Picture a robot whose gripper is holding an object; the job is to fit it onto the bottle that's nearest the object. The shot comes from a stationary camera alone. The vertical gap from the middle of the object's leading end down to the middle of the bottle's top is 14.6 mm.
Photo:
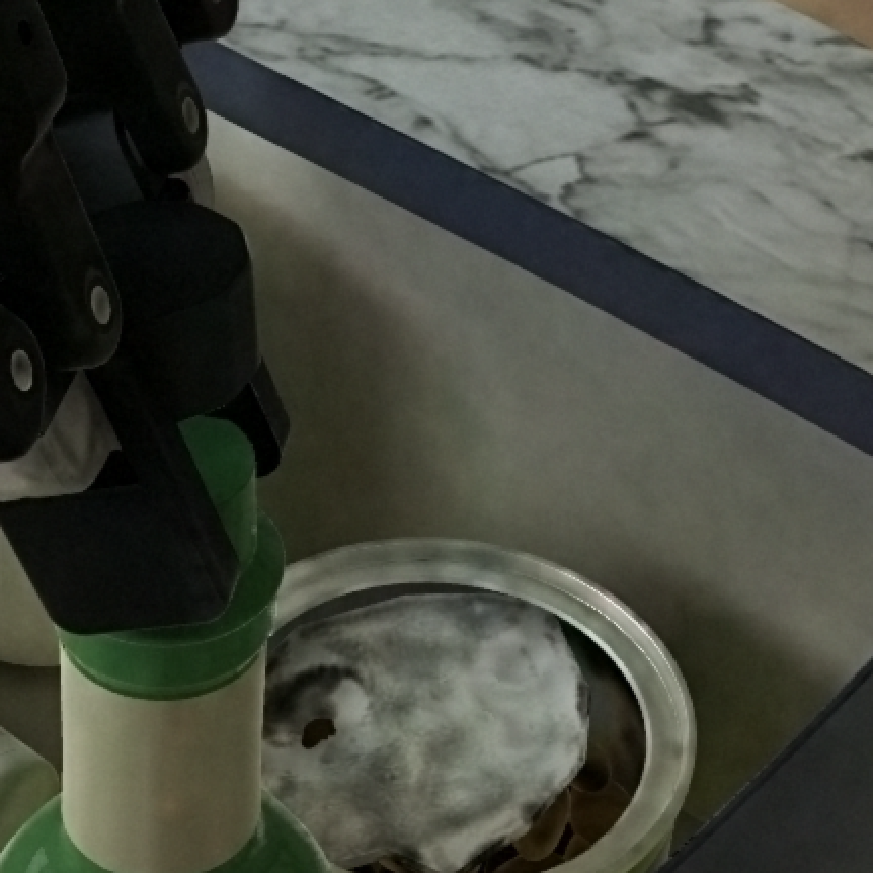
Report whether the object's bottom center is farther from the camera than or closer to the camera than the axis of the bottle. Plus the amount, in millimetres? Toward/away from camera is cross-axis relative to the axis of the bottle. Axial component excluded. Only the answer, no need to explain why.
closer, 1.4 mm

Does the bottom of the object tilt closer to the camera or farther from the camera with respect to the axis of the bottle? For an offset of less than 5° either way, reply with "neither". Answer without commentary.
neither

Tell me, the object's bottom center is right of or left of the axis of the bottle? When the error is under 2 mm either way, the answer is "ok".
ok

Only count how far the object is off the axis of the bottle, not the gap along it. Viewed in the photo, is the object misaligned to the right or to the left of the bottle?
Left

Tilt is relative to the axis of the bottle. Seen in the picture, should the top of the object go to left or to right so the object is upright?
right

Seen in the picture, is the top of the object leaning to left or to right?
left

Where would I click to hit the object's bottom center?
(157,364)

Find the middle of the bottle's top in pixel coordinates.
(166,457)

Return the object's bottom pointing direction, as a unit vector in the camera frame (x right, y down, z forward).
[-0.01, 0.78, 0.62]

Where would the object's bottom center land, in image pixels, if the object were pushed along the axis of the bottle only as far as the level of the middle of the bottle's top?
(156,465)

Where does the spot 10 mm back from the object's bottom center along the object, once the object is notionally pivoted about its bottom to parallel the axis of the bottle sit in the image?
(158,292)
